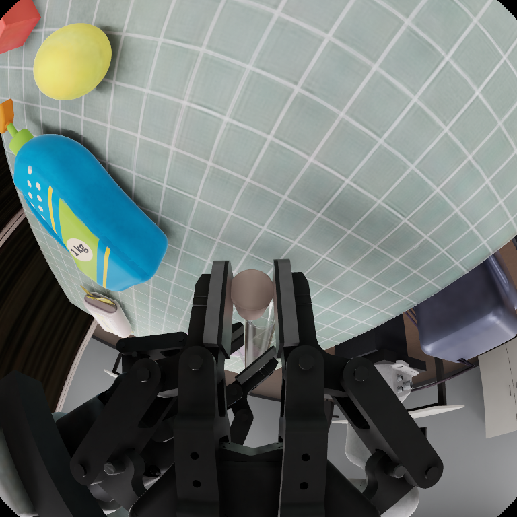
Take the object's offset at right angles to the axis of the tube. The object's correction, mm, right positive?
6.1 mm
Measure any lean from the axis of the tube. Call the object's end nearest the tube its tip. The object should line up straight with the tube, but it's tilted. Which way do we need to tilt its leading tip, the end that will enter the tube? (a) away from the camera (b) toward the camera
b
